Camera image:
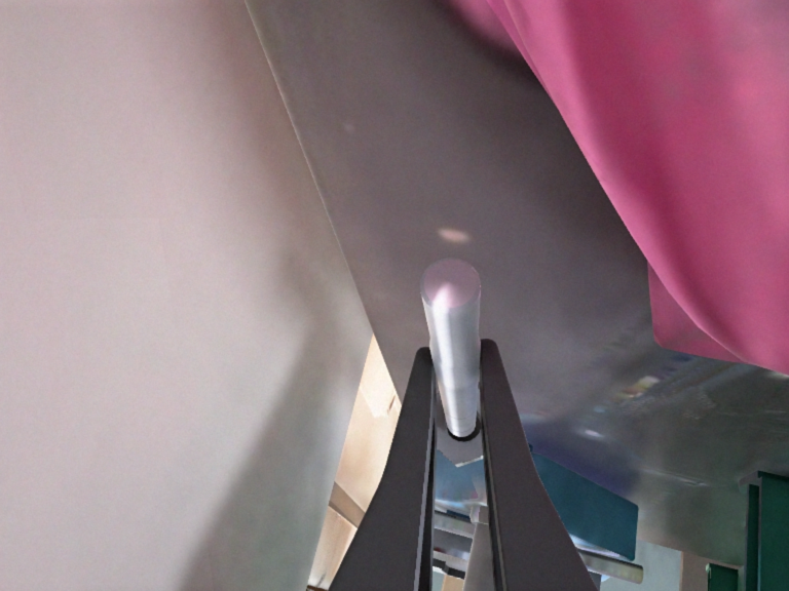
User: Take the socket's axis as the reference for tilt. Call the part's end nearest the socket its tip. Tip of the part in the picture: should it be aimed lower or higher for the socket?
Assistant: higher
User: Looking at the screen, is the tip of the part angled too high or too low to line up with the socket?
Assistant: Too low
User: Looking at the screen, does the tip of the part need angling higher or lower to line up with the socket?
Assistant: Higher
